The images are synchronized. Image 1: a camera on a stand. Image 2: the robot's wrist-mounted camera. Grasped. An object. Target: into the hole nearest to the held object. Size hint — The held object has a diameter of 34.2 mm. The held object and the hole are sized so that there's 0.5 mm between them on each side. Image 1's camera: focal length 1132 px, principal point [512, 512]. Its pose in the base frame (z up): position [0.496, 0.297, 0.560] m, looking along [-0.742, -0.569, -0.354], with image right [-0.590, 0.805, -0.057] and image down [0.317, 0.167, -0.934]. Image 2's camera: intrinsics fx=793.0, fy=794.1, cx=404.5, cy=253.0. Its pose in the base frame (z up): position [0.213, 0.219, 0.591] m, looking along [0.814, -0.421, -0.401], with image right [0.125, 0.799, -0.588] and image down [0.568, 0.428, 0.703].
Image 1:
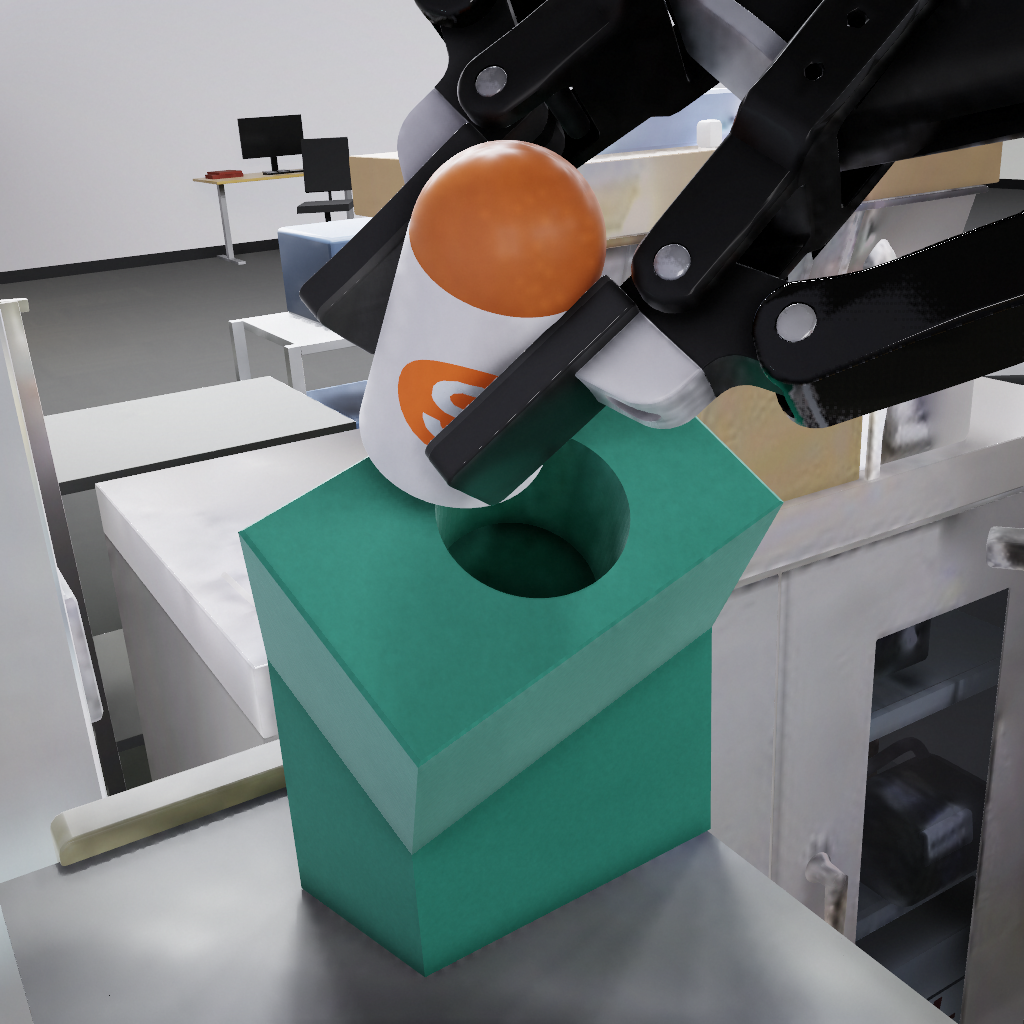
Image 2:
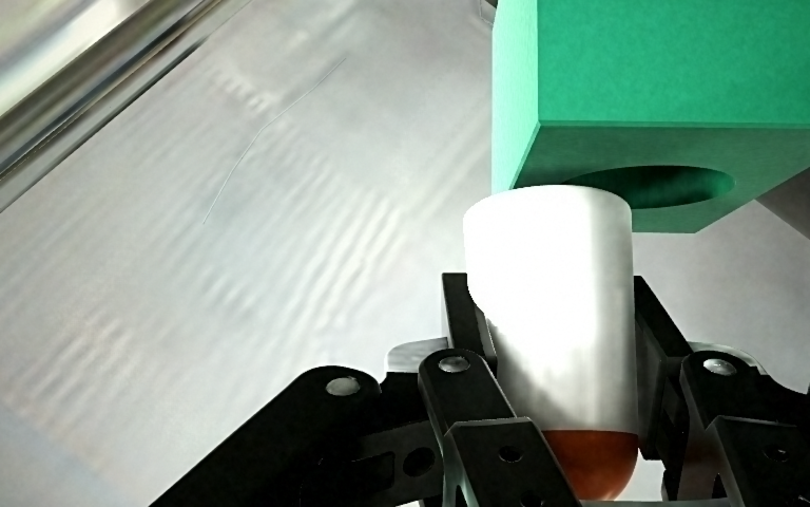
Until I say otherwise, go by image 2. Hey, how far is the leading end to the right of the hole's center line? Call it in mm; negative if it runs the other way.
-19.5
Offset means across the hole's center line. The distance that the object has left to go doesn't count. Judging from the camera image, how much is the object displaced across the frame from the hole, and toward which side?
19.5 mm toward the left
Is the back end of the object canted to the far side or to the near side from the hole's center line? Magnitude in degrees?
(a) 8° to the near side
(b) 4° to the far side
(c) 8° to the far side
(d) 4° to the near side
a
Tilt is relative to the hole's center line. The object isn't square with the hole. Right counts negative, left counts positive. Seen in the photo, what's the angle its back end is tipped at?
-3°
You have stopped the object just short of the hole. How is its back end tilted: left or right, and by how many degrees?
Right, 3°
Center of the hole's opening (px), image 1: [533, 510]
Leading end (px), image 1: [453, 432]
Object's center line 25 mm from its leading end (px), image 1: [480, 337]
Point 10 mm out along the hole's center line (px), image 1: [539, 480]
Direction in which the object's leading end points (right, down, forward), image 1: [-0.22, 0.56, 0.80]
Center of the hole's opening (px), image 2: [642, 189]
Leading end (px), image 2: [545, 215]
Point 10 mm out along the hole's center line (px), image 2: [644, 237]
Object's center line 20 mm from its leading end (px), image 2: [550, 309]
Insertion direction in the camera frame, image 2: [0.02, -0.99, 0.17]
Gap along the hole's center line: 4.9 mm
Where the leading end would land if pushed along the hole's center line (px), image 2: [545, 192]
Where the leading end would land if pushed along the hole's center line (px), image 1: [452, 447]
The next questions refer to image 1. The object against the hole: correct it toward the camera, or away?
toward the camera
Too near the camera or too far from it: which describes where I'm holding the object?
Too far from it.
